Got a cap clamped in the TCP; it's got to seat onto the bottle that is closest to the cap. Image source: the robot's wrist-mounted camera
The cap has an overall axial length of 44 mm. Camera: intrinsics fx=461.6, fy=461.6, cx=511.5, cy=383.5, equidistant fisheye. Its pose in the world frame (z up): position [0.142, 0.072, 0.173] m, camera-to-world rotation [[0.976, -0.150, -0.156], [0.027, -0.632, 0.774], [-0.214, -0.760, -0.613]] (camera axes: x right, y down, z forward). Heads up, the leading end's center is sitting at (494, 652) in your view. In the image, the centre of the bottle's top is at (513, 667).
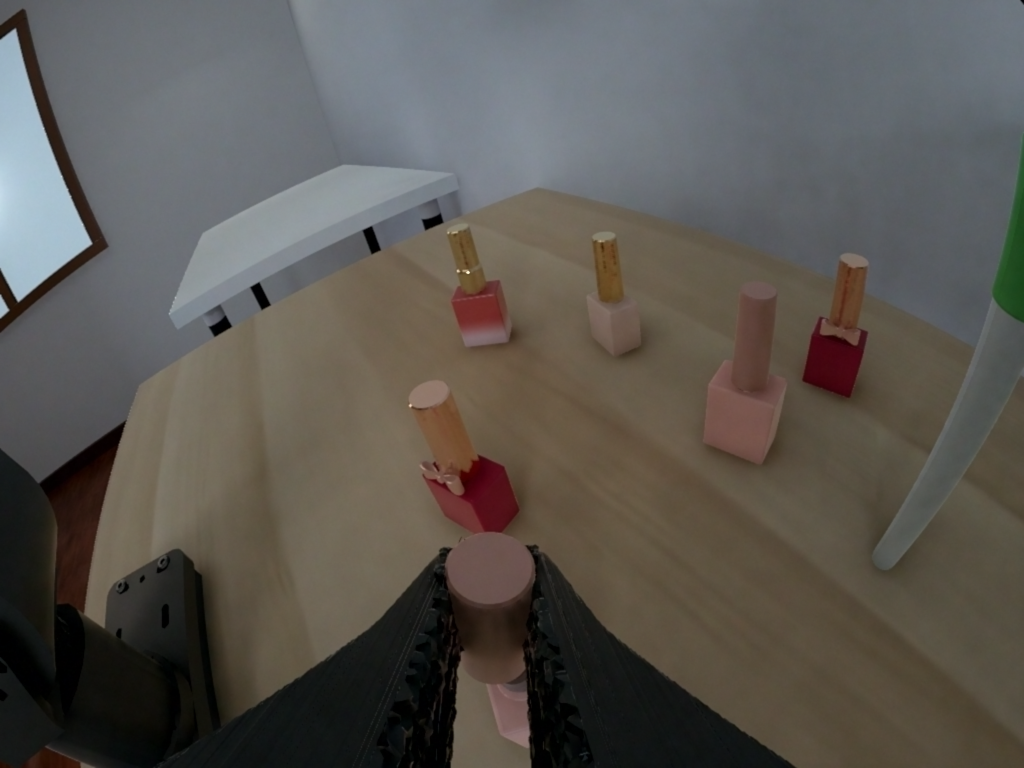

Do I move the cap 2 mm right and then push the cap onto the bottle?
Not yet. Swing the cap's tail end 13 deg left, pivoting on its leading end. Then make that move, and slide it straight on.
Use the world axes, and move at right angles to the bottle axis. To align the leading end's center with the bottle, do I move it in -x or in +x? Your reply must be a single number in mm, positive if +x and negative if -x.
2
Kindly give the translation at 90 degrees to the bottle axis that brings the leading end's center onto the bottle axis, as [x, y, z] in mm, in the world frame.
[1.9, -0.5, 0.0]
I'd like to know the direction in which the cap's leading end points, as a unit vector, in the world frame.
[-0.23, -0.03, -0.97]
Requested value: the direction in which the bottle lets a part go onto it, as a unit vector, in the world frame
[0.00, 0.00, -1.00]
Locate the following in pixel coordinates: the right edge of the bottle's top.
(532, 666)
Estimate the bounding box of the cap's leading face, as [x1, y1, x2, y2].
[459, 621, 529, 684]
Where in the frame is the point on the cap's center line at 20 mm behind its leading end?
(492, 622)
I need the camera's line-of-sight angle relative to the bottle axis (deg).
20
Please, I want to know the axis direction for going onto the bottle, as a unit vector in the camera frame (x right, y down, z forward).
[0.21, 0.76, 0.61]
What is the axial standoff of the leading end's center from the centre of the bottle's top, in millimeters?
13
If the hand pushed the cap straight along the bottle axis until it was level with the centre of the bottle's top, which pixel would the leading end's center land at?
(506, 666)
